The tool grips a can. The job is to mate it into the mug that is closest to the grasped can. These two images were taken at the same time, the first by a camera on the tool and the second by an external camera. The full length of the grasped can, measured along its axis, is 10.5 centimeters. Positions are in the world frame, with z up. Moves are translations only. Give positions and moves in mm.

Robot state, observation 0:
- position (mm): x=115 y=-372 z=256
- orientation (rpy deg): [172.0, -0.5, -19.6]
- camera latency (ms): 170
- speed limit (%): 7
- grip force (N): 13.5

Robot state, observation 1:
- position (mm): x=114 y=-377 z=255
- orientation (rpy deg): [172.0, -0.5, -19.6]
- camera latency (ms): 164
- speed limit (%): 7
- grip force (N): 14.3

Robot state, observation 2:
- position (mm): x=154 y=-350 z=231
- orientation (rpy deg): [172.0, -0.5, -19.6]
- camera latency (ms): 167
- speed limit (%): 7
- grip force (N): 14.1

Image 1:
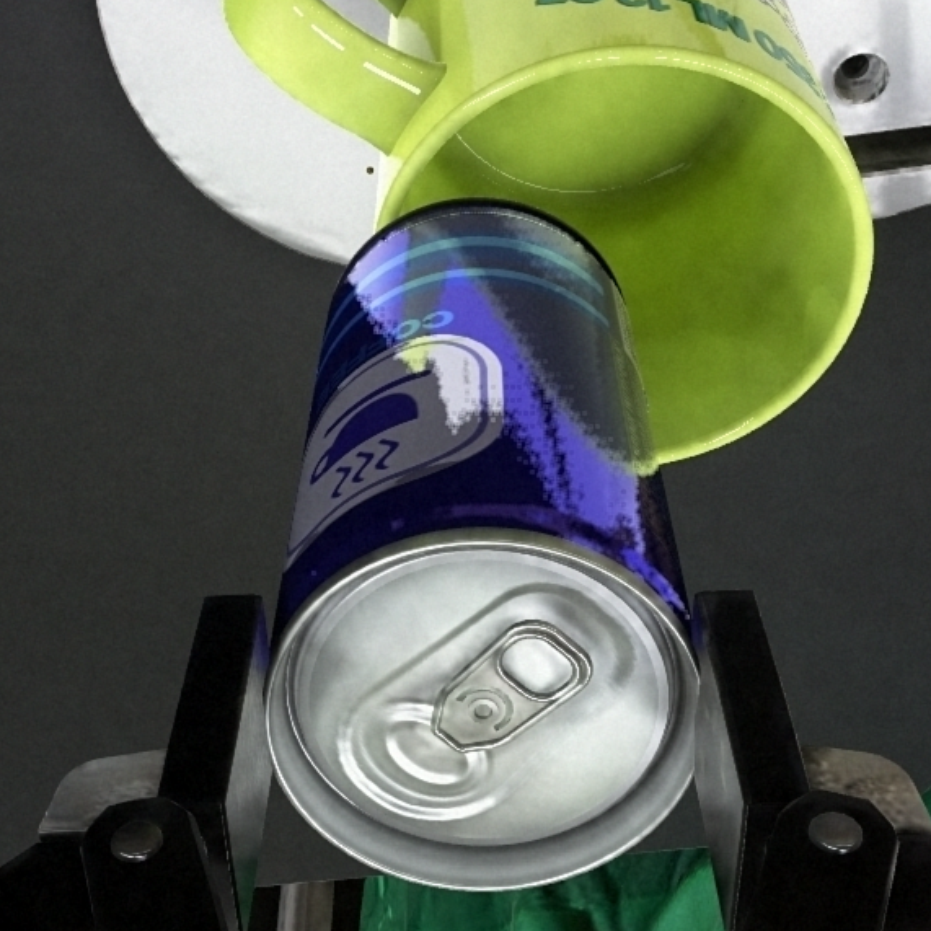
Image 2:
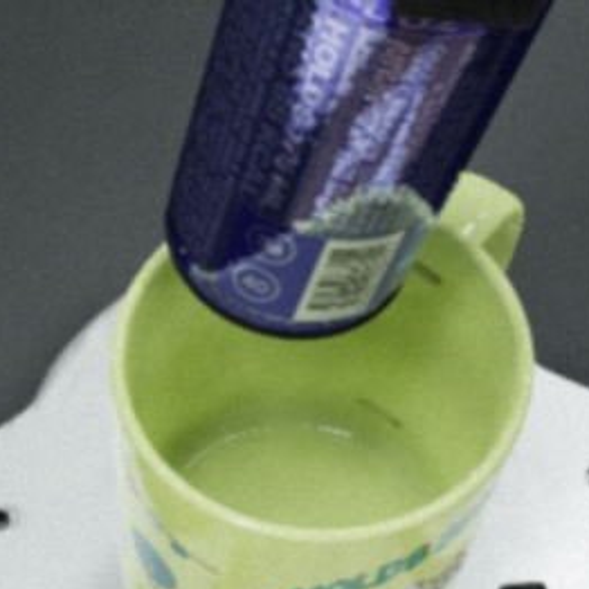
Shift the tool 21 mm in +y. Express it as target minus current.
x=0 y=21 z=0
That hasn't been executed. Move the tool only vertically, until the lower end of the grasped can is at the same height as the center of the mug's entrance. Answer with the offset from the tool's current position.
x=0 y=0 z=-6
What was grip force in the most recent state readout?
14.1 N
